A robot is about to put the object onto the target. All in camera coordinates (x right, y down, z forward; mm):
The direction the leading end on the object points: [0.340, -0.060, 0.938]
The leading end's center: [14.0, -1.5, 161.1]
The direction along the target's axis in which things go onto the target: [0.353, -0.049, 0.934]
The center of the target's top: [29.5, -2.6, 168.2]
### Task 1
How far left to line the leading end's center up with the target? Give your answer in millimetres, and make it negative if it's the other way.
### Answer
-12.0
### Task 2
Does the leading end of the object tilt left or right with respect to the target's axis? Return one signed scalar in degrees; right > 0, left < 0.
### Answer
-1
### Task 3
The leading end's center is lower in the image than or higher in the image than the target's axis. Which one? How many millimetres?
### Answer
lower, 0.7 mm
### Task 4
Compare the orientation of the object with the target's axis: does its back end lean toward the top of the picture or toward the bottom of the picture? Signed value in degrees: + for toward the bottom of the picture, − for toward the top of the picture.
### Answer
1
